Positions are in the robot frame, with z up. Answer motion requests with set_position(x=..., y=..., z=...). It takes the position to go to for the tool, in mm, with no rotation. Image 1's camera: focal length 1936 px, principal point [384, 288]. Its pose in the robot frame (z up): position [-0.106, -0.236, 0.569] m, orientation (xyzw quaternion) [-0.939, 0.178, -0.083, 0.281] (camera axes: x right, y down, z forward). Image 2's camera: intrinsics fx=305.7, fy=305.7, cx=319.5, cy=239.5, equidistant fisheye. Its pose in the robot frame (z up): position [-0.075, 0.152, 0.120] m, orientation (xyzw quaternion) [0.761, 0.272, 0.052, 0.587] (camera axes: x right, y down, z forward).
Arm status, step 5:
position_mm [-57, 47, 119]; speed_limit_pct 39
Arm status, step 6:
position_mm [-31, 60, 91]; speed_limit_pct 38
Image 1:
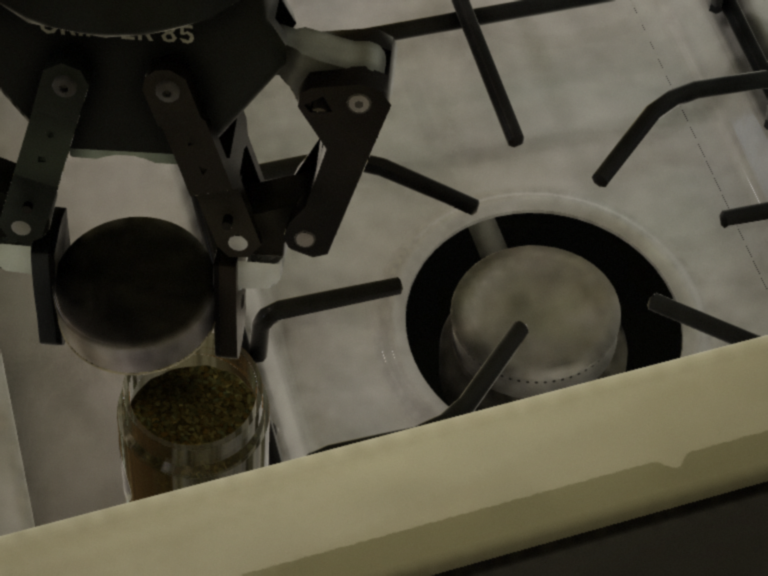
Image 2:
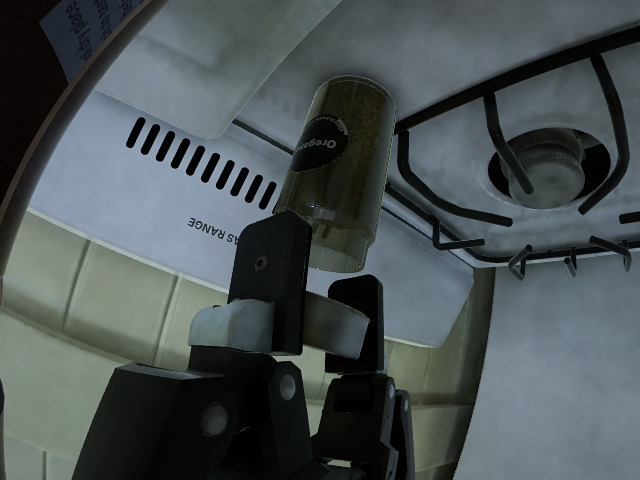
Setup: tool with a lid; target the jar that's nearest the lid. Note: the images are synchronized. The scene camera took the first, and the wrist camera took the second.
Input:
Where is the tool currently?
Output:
[-31, 60, 91]
